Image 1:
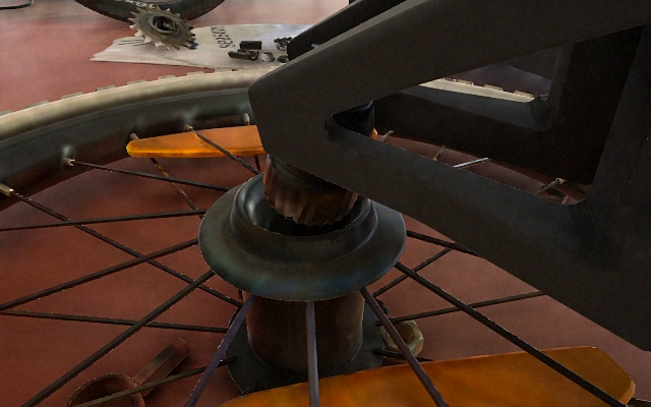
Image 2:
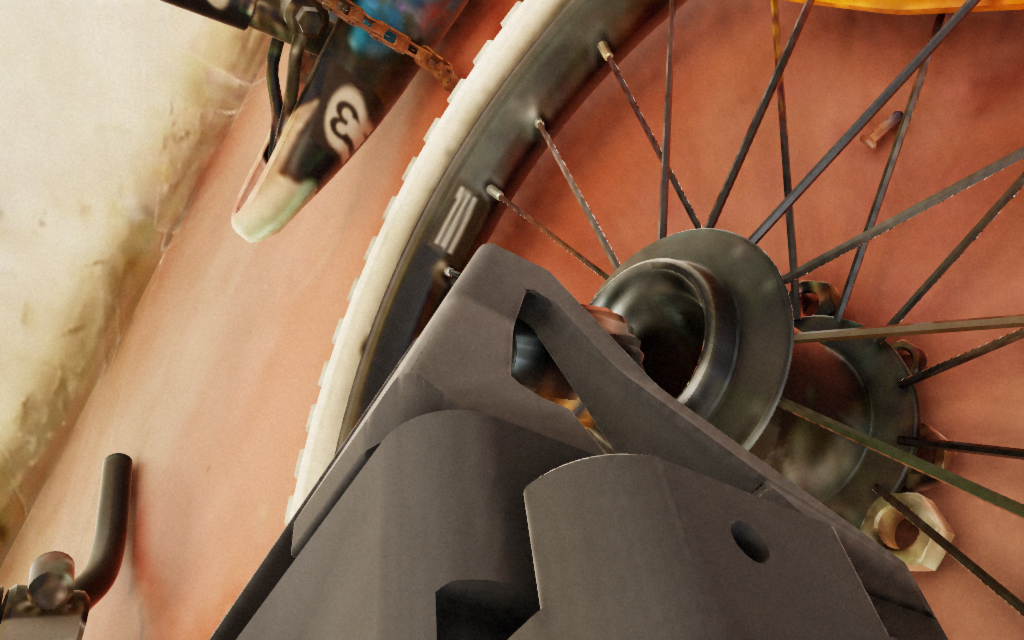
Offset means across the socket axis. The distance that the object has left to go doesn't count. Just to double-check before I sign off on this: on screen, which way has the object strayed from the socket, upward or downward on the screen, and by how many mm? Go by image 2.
Downward, 6.8 mm
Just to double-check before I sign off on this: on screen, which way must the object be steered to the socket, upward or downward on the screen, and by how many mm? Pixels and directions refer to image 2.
Upward, 6.8 mm
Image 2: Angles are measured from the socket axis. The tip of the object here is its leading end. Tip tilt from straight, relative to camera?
7° away from the camera.
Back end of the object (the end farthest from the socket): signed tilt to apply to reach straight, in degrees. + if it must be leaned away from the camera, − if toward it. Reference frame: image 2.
7°
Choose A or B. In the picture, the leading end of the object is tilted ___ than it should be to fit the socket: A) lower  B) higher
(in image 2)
B
